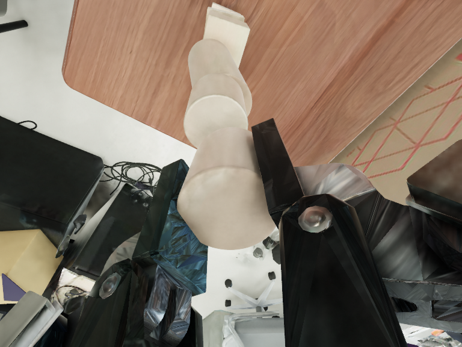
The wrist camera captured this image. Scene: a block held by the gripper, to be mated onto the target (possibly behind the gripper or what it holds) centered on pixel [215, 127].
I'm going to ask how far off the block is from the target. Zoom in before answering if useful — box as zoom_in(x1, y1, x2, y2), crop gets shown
zoom_in(110, 60, 350, 300)
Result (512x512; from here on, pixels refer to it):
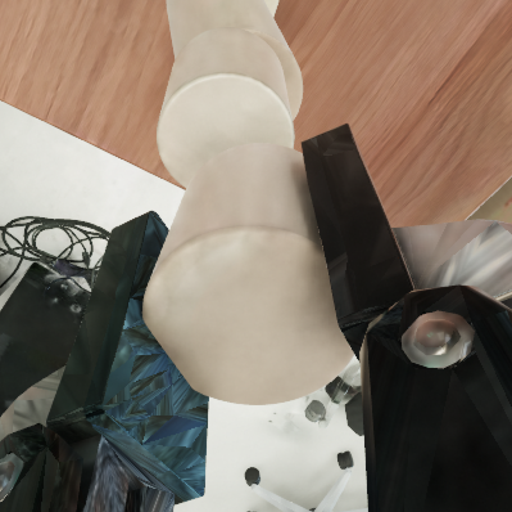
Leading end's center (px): (261, 219)
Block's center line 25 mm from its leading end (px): (255, 303)
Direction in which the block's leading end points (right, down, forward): [0.04, -0.49, 0.87]
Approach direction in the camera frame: [-0.03, -0.62, 0.78]
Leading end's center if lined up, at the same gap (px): (222, 202)
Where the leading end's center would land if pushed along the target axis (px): (257, 159)
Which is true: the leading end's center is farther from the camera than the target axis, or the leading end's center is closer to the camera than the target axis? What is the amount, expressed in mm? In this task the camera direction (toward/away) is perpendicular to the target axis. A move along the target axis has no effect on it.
Farther, 3.9 mm
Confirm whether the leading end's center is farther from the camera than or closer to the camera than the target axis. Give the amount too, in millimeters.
Farther, 3.9 mm
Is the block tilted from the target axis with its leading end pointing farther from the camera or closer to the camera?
Farther
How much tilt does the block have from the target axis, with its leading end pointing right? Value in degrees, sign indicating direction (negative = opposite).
4
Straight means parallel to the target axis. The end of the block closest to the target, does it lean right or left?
It leans right.
